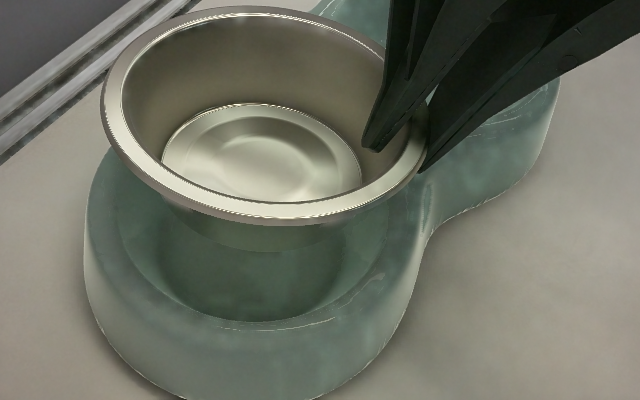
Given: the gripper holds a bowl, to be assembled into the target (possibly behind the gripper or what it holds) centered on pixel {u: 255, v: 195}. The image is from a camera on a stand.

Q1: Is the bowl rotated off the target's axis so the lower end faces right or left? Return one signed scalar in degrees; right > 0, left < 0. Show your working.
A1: Lower end at (263, 170)
30 mm back along its center line: (268, 120)
If it were straight, that would be at (266, 127)
The difference has a component of 1.5 px right
At about 2.4 px/mm, that's 1.5 / 2.4 = 0.6 mm
Its rear end leans asin(0.6 / 30) = 1° that way, so its lower end points left
Answer: -1
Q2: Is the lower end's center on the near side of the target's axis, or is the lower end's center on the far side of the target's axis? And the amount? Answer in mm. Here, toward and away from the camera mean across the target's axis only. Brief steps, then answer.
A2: Lower end at (263, 170), target at (255, 195)
Gap along the axis ≈ 7.9 mm
Pushed straight in, it lands at (262, 181)
Its miss has a component of 14.6 px to the far side
Scale that way ≈ 1.77 px/mm
Offset = 14.6 / 1.77 = 8.2 mm
Answer: Far side, 8.2 mm
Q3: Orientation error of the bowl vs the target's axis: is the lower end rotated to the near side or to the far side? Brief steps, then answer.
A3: Lower end at (263, 170)
30 mm back along its center line: (268, 120)
If it were straight, that would be at (266, 127)
The difference has a component of 6.7 px to the far side
At about 1.8 px/mm, that's 6.7 / 1.8 = 3.7 mm
Its rear end leans asin(3.7 / 30) = 7° that way, so its lower end points to the near side
Answer: Near side
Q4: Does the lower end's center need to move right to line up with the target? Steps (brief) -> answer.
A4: Lower end at (263, 170), target at (255, 195)
Gap along the axis ≈ 7.9 mm
Pushed straight in, it lands at (262, 181)
Its miss has a component of 5.7 px right
Scale that way ≈ 2.19 px/mm
Offset = 5.7 / 2.19 = 2.6 mm
Answer: No
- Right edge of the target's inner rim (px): (391, 206)
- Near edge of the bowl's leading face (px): (257, 253)
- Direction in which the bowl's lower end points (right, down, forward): [-0.14, 0.67, 0.73]
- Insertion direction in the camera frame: [-0.12, 0.57, 0.81]
